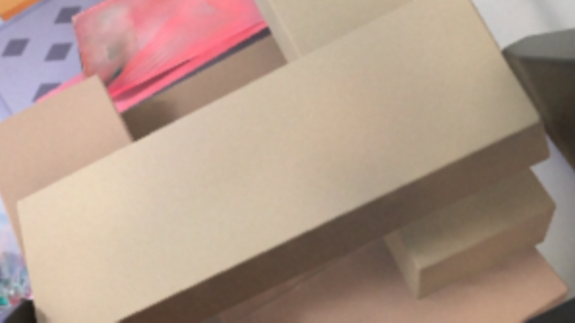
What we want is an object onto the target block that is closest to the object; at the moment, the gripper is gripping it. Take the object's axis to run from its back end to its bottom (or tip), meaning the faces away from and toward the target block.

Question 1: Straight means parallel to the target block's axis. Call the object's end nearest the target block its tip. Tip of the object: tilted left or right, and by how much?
Right by 14.7°
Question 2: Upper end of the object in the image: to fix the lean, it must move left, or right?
right
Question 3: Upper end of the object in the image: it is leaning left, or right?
left
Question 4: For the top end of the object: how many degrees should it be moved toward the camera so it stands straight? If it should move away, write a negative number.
-3.8°
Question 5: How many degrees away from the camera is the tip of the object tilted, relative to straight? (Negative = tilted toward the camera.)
3.8°
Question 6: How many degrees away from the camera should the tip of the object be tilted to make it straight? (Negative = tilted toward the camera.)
-3.8°
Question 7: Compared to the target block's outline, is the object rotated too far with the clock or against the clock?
with
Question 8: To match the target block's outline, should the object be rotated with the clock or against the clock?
against
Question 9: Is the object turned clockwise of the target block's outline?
Yes.
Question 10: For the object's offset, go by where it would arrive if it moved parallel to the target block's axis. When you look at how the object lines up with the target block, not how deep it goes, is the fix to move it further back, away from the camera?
Yes
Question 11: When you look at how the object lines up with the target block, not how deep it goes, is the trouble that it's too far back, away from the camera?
No
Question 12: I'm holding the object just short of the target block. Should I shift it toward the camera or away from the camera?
I should shift it away from the camera.
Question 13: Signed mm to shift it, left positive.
2.8 mm
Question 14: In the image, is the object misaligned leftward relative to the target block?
No
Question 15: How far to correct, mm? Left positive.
2.8 mm
